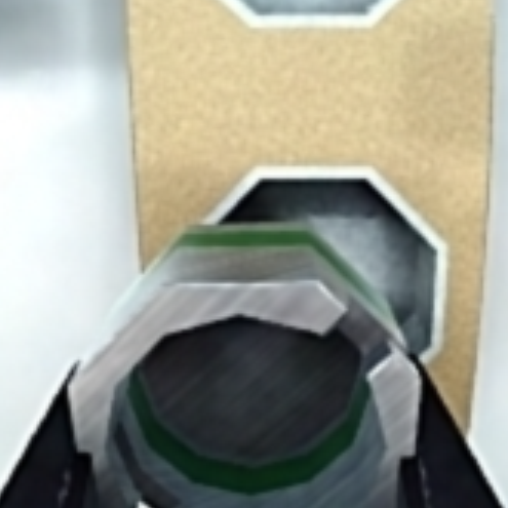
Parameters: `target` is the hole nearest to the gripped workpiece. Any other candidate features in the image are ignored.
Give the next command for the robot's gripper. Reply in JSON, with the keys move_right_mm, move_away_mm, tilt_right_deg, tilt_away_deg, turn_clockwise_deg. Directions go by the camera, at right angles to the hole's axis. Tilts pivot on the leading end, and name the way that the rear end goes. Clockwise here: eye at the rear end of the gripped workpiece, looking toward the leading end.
{"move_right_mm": 10.6, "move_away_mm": -2.6, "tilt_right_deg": 0, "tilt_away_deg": 0, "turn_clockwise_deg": 0}

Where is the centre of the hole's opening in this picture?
(313, 299)

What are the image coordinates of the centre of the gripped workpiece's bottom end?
(250, 353)

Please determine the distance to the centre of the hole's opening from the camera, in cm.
13.2 cm

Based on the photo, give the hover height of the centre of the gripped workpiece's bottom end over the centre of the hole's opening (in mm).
18 mm

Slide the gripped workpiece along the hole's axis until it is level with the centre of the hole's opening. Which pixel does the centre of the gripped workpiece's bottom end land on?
(254, 314)
